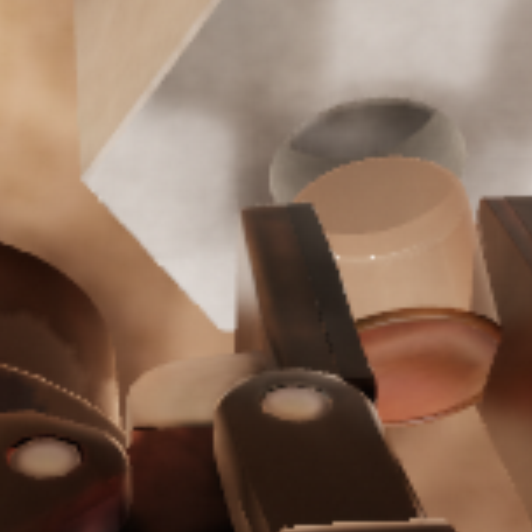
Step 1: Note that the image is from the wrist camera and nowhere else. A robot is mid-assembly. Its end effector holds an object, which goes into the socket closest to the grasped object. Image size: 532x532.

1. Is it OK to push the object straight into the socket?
Not yet. Swing the object's back end 7° toward the viewer, pivoting on its leading end. Then push it straight in.

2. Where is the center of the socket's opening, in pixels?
(367, 168)

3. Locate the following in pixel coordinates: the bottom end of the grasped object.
(374, 209)

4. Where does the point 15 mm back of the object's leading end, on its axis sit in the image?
(398, 334)

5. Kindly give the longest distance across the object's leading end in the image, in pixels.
185 px

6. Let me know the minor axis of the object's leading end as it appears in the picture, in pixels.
105 px

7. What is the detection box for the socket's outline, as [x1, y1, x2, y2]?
[269, 97, 466, 234]

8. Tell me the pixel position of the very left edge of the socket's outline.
(269, 187)

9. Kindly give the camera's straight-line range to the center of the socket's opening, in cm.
18.3 cm

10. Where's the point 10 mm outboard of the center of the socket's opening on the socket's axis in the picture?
(381, 240)

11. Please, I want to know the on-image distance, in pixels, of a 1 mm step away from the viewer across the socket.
6.8

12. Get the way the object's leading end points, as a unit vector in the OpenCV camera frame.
[-0.04, -0.80, 0.59]

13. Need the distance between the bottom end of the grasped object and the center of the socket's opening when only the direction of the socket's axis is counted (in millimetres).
5.8 mm

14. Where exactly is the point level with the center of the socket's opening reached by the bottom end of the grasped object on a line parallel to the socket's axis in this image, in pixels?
(366, 168)

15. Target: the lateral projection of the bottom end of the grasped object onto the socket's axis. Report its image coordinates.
(375, 209)

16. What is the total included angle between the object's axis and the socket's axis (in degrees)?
7°
